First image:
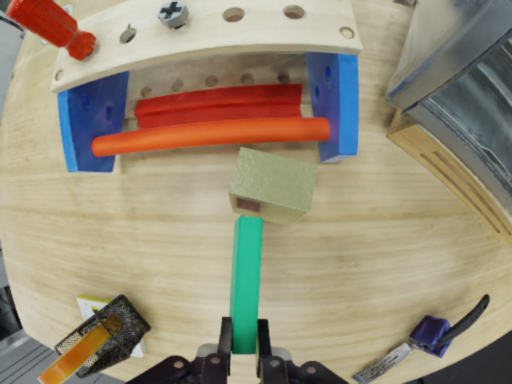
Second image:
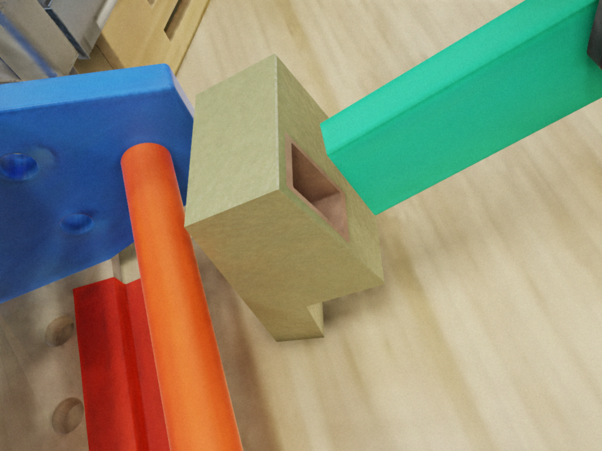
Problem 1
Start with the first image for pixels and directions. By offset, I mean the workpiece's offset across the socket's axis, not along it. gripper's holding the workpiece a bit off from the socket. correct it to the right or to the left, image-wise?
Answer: to the left
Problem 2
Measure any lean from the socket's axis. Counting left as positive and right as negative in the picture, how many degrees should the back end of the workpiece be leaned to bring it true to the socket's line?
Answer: 10°
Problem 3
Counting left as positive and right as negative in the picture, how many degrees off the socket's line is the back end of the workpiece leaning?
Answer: -10°
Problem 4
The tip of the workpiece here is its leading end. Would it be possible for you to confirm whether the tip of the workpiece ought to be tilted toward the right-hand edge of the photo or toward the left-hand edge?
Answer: It ought to be tilted toward the right-hand edge.
